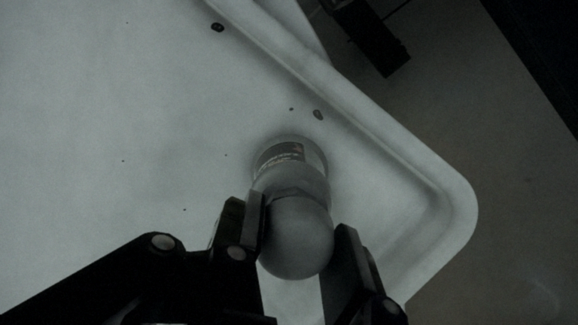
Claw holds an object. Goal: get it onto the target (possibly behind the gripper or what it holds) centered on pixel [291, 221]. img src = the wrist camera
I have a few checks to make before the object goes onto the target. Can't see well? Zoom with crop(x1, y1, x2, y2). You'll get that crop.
crop(190, 160, 340, 310)
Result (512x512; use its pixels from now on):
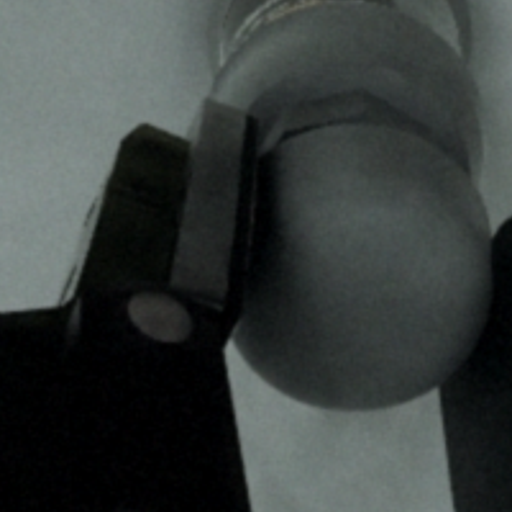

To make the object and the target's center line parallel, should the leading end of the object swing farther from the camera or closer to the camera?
Farther

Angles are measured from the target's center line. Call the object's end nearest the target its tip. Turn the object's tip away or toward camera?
away

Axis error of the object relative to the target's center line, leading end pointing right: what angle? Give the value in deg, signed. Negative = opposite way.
-1

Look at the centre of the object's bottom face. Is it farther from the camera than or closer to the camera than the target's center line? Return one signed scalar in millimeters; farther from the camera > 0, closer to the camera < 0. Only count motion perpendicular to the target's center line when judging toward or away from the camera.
0
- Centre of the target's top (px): [347, 211]
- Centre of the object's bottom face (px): [352, 250]
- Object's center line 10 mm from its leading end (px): [357, 300]
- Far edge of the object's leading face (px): [358, 367]
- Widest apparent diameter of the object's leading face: 277 px
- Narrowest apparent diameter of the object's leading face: 242 px
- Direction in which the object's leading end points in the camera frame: [-0.04, -0.35, 0.94]
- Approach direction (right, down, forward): [-0.01, -0.28, 0.96]
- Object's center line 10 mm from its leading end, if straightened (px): [354, 294]
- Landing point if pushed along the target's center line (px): [350, 213]
